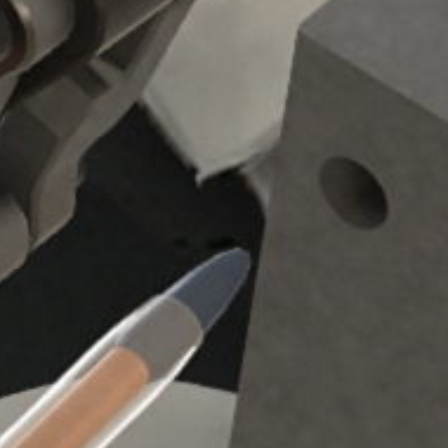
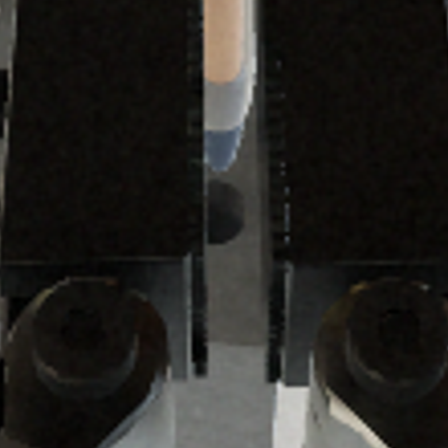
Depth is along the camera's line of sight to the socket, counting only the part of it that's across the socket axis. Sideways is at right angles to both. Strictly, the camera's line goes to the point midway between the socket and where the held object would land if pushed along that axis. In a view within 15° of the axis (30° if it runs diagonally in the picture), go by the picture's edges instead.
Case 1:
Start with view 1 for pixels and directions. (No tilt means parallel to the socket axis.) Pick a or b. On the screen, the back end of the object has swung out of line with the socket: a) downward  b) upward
a
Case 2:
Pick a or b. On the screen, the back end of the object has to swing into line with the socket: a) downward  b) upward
b
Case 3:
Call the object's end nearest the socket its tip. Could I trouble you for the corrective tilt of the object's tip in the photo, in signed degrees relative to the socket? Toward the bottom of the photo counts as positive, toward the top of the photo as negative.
+3°
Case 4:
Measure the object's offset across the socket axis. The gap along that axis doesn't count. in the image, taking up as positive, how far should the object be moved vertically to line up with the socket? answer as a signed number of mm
-2.4 mm
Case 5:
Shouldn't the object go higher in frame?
No
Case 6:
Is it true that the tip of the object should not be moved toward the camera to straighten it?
Yes
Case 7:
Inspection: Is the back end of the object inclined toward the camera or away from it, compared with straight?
The back end is inclined 4° away from the camera.
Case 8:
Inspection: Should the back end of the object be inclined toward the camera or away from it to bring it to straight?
The back end should be inclined 4° toward the camera.
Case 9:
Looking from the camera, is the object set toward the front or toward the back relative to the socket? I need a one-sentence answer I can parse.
It is set toward the front.
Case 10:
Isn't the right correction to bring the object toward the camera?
No
